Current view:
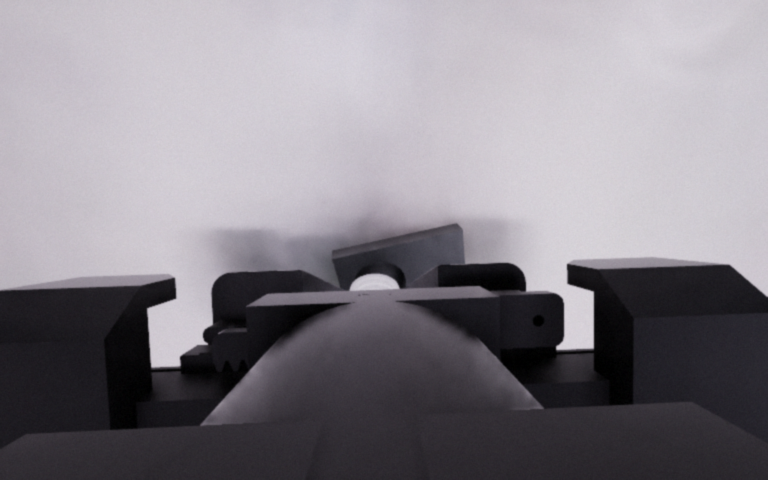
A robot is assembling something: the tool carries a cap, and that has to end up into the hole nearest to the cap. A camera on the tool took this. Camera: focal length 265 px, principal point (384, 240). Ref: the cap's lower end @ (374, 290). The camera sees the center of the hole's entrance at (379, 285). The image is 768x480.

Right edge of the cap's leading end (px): (399, 287)
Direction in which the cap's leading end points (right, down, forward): [-0.04, -0.63, 0.77]
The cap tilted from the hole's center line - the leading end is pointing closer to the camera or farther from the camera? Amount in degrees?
Closer, 14°
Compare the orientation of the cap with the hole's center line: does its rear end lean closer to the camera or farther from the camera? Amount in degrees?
Farther, 14°
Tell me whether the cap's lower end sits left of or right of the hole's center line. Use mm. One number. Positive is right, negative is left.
-3.5
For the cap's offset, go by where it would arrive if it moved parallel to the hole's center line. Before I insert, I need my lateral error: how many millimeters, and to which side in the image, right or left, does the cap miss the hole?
3.5 mm, left
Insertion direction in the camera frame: [-0.12, -0.41, 0.90]
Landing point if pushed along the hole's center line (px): (374, 285)
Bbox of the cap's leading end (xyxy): [349, 272, 399, 305]
